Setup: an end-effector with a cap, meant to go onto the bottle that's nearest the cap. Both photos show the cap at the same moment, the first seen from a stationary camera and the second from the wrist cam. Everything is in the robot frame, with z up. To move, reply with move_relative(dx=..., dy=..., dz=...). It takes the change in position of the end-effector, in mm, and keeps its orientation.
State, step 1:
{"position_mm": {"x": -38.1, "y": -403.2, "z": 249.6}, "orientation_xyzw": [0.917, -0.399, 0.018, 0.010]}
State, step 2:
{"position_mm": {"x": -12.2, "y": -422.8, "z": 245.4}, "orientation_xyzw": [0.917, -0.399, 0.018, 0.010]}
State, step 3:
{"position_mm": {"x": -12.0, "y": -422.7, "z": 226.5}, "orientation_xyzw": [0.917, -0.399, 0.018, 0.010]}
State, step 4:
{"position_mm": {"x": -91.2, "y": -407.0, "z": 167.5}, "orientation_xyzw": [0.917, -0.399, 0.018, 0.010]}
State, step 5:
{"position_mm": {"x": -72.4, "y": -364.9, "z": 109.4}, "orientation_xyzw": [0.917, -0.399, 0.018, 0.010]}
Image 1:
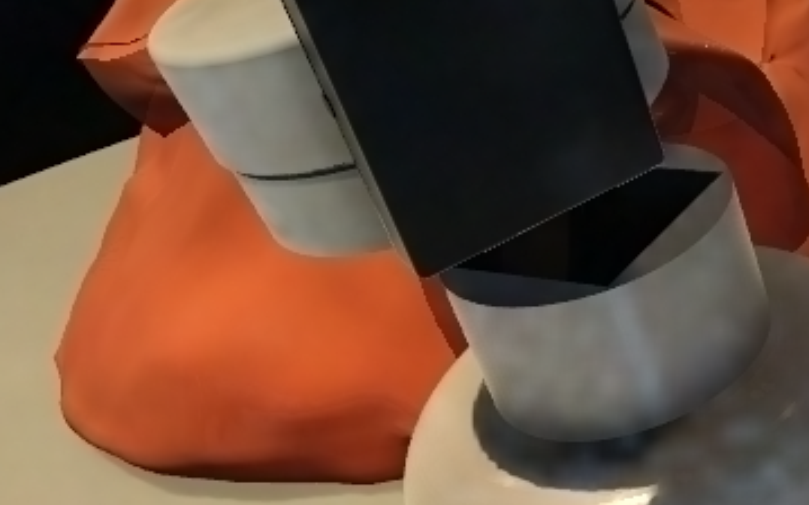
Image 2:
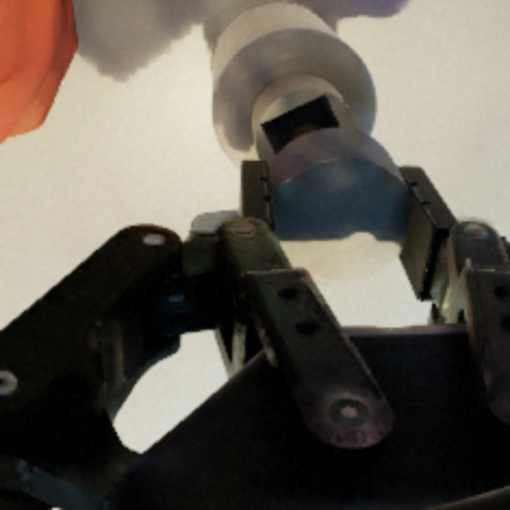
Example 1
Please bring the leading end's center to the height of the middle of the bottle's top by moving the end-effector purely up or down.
move_relative(dx=0.0, dy=0.0, dz=-16.0)

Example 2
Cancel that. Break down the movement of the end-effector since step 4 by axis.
{"x": 18.8, "y": 42.1, "z": -58.1}
